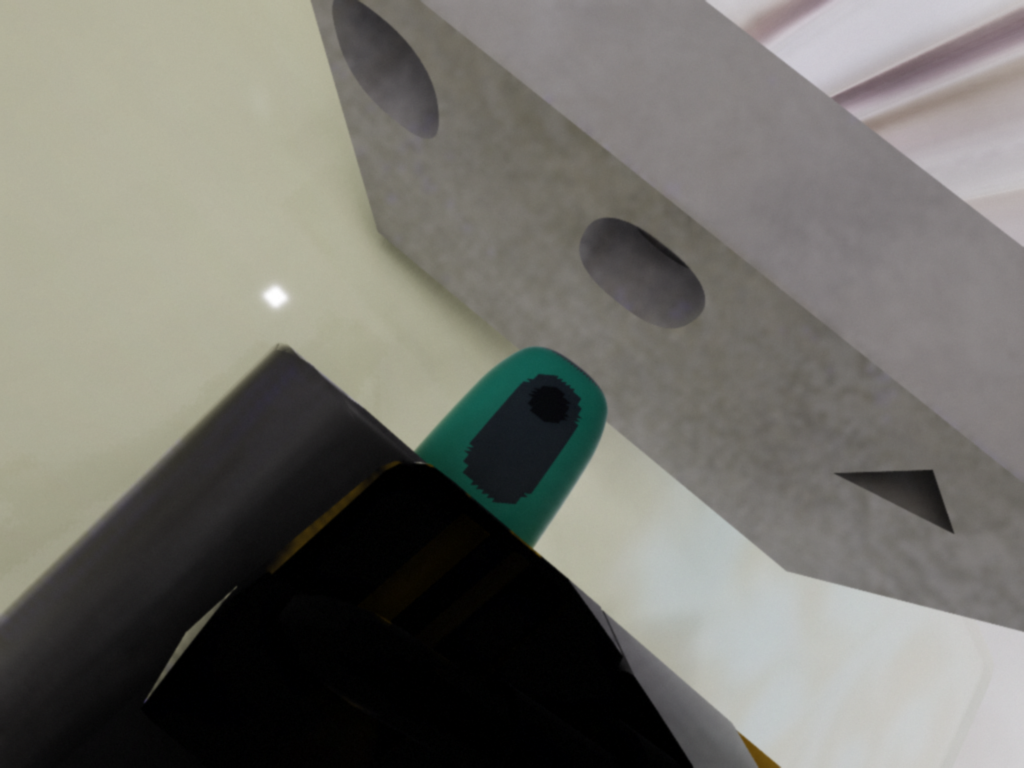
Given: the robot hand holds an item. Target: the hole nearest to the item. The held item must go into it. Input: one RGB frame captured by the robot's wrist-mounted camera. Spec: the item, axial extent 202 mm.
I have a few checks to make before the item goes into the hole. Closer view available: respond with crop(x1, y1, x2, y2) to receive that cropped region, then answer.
crop(370, 110, 870, 610)
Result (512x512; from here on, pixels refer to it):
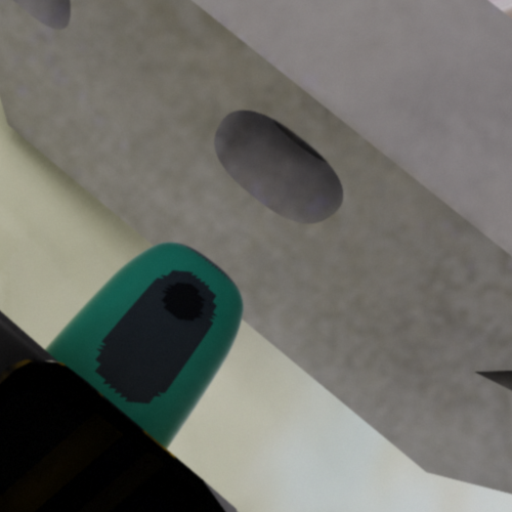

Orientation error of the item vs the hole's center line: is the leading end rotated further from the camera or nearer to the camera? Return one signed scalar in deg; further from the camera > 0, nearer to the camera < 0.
+2

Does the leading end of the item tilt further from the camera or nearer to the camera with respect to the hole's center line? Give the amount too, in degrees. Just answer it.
2° further

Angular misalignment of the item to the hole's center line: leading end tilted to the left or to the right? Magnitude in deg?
1° left

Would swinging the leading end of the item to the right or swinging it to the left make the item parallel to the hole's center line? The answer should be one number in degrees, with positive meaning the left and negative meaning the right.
-1

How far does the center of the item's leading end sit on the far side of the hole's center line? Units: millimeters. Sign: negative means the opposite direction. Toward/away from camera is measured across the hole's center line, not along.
+2

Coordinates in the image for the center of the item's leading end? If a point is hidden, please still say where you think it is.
(207, 266)

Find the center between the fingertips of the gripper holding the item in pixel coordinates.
(68, 420)

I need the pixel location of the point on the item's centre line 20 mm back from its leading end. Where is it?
(150, 340)

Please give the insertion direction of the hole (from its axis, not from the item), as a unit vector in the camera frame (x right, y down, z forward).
[0.63, -0.74, 0.24]

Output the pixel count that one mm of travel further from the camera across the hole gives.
2.6

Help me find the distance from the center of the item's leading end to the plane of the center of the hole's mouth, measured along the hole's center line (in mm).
26

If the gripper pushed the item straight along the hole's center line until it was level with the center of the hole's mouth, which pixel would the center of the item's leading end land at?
(277, 181)

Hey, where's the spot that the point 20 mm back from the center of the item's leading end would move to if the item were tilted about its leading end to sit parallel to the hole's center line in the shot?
(148, 339)
